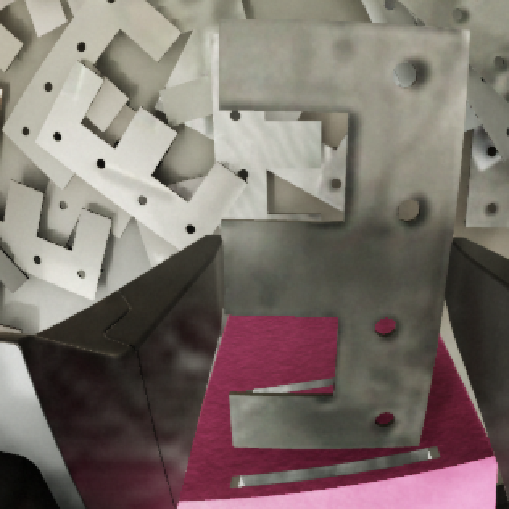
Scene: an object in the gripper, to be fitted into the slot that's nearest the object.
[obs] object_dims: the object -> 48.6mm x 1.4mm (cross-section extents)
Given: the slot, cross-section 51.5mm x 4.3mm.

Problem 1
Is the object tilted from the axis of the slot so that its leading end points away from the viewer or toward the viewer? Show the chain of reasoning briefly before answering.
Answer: If it were straight, the object would be seen about 48° from end-on
It's seen about 46° from end-on
Its tail end leans 48 - 46 = 2° toward the viewer, so its leading end points away from the viewer
Answer: Away

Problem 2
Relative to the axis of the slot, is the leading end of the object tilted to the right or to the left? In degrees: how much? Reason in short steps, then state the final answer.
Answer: Leading end at [326, 447]
50 mm back along its center line: [337, 274]
If it were straight, that would be at [288, 275]
The difference has a component of 47.8 px to the right
At about 4.67 px/mm, that's 47.8 / 4.67 = 10.2 mm
Its tail end leans asin(10.2 / 50) = 12° that way, so its leading end points to the left
Answer: 12 degrees left

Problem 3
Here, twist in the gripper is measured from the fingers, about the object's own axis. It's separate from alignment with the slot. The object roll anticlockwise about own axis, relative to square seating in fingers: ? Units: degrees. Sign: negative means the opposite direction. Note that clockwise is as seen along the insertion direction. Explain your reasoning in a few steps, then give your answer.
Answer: Across its leading end, its midline runs from [233, 445] to [418, 444]
Square in the fingers, that would run from [233, 445] to [418, 443]
So it's rolled about 1° clockwise
Answer: -1

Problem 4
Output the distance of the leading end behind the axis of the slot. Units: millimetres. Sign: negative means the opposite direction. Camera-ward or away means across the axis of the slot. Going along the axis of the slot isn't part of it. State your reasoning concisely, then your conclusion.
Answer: Leading end at [326, 447], slot at [333, 470]
Gap along the axis ≈ 7.6 mm
Pushed straight in, it lands at [331, 466]
Its miss has a component of 4.0 px away from the viewer
Scale that way ≈ 2.52 px/mm
Offset = 4.0 / 2.52 = 1.6 mm
Answer: 1.6

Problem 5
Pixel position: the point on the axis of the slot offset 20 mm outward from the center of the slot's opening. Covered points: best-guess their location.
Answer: [320, 415]

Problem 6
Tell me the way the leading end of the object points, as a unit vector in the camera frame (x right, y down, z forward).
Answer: [-0.02, 0.96, 0.29]
